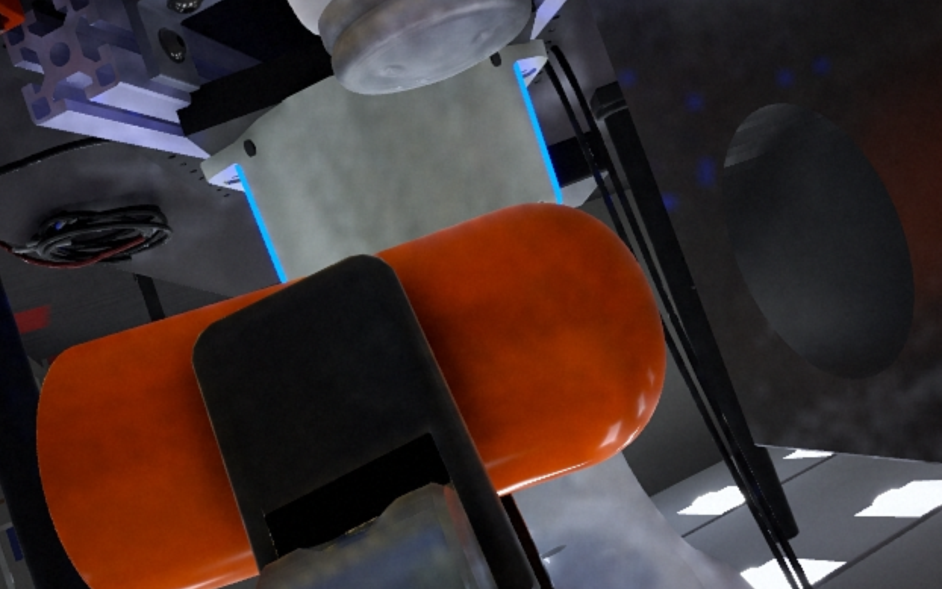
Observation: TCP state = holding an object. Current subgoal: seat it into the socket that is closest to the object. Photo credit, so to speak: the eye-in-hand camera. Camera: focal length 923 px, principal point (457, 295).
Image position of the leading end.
(652, 298)

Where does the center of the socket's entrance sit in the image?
(805, 243)

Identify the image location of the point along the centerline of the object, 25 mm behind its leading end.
(449, 367)

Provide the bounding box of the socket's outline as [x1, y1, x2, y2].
[722, 103, 913, 379]

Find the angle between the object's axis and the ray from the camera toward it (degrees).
83.1

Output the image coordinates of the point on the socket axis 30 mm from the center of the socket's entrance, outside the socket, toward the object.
(588, 324)

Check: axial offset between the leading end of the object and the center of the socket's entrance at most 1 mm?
No

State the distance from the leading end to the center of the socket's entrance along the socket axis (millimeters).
22.6

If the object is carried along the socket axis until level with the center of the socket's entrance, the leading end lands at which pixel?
(817, 236)

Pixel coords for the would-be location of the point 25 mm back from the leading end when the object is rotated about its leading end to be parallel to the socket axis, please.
(453, 372)

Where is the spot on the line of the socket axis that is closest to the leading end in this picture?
(644, 303)

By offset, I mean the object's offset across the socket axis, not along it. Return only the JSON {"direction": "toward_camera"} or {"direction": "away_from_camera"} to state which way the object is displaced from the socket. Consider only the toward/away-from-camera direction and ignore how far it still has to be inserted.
{"direction": "toward_camera"}

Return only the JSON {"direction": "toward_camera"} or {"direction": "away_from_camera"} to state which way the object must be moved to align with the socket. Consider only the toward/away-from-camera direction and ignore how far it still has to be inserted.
{"direction": "away_from_camera"}

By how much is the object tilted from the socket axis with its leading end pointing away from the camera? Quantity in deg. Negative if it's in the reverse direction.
-15.5

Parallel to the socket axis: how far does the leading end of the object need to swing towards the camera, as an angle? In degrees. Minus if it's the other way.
-15.5
